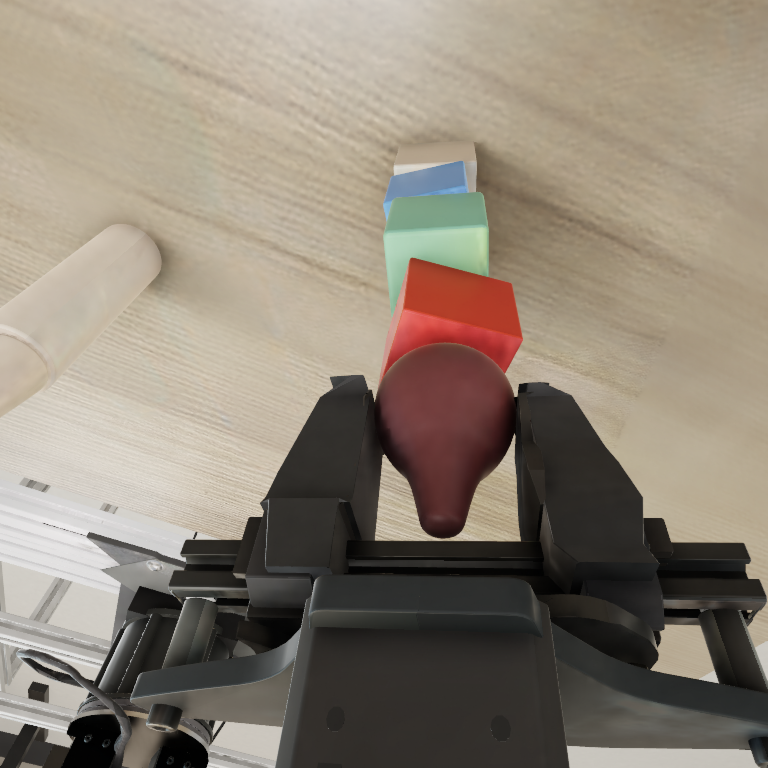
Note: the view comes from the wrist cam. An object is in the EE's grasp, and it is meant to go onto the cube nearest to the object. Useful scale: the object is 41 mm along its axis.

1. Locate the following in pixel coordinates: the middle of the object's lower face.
(444, 388)

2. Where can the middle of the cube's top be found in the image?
(445, 371)

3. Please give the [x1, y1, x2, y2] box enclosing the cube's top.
[374, 307, 524, 427]

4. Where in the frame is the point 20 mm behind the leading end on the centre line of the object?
(443, 449)

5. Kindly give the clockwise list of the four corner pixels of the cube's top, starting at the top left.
(403, 307), (524, 339), (481, 427), (374, 400)

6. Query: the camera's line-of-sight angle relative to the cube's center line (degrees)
36

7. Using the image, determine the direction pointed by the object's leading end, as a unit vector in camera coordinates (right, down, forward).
[0.10, -0.65, 0.76]

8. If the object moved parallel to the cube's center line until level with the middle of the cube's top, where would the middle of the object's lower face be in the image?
(445, 372)

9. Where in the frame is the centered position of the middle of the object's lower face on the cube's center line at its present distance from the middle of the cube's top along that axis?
(445, 388)

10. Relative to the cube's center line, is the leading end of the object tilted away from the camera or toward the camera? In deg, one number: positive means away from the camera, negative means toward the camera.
-3

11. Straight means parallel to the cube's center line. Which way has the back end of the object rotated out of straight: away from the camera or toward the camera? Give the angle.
Away from the camera, 3°

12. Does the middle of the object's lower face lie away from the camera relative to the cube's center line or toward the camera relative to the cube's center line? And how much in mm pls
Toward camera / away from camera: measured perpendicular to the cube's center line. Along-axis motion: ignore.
0.1 mm away
